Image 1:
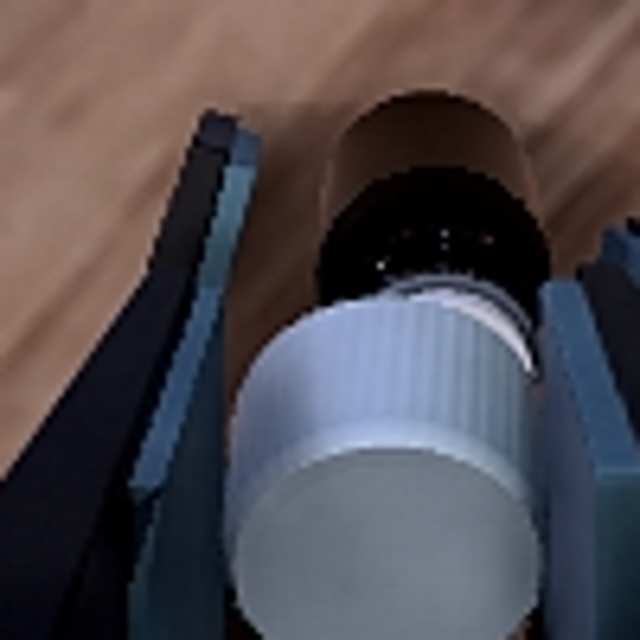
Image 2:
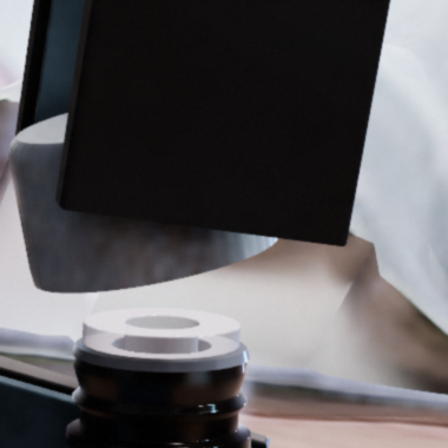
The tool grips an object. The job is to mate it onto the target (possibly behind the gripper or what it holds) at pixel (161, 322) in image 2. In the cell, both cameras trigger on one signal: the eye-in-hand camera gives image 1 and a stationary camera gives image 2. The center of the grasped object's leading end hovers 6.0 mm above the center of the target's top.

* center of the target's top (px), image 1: (442, 388)
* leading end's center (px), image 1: (388, 424)
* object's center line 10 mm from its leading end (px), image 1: (388, 511)
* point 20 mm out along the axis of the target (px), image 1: (451, 514)
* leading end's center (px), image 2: (156, 259)
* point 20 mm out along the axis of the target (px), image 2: (167, 137)
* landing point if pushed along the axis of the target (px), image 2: (154, 313)
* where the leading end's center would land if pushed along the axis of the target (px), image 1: (388, 389)
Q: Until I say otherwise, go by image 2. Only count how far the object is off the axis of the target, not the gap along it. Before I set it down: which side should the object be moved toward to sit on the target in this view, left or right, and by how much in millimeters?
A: Right, 0.8 millimeters
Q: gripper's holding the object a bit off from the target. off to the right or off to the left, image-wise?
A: to the left
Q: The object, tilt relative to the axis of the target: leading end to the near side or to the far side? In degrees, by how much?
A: far side, 1 degree
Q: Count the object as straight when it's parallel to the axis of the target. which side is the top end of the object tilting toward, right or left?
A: left
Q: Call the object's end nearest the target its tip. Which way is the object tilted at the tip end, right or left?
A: Right
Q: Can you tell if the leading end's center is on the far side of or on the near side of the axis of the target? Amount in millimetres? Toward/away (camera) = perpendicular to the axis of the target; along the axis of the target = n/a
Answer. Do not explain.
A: far side, 4.9 mm
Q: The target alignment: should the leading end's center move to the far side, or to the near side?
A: near side
